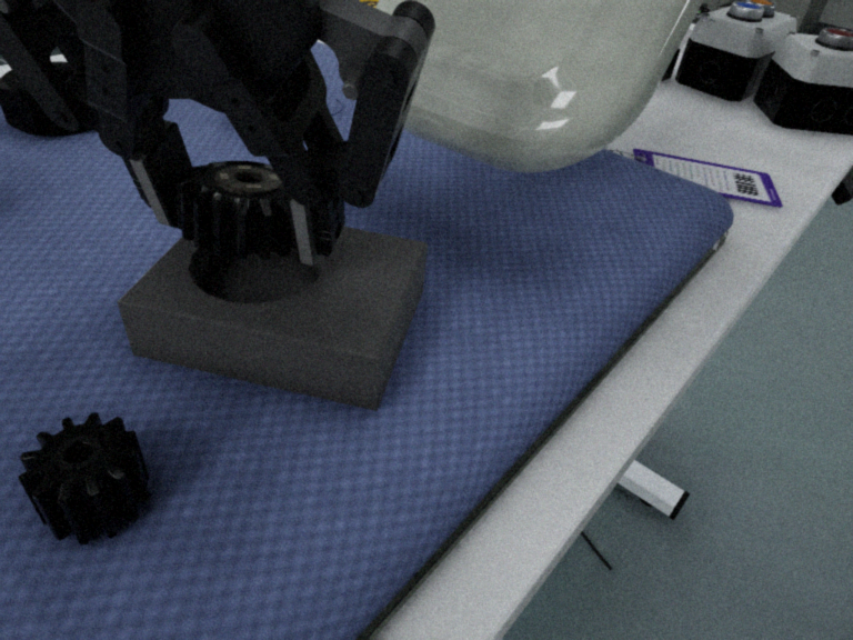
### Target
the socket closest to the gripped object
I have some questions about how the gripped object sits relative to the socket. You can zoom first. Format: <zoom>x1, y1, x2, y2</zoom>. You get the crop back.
<zoom>120, 80, 410, 370</zoom>
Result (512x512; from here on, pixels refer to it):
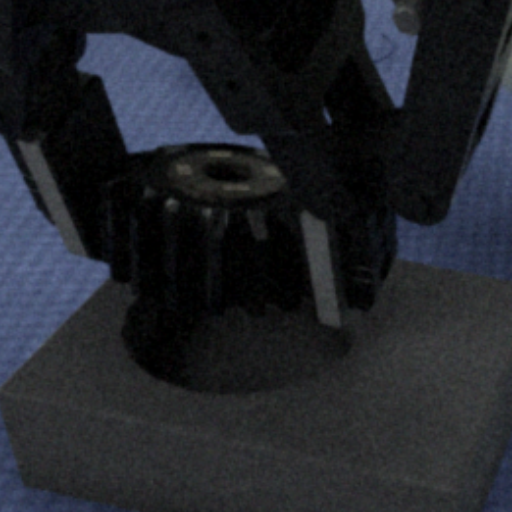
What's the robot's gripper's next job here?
Tilt the gripped object's top 7 deg left and 6 deg to the near side, pivoting on its lower end. Move the gripped object 2.5 mm right and 7.9 mm to the near side. Then push it straight in.
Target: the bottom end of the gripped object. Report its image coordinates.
(225, 265)
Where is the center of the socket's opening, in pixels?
(243, 321)
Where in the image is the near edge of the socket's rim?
(252, 393)
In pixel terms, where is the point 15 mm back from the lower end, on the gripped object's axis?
(227, 203)
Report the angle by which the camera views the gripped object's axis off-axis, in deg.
64
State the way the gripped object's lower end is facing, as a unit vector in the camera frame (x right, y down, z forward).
[-0.18, 0.83, 0.54]
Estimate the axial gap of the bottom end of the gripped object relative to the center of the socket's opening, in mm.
10.4
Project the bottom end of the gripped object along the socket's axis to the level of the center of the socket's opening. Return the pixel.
(230, 302)
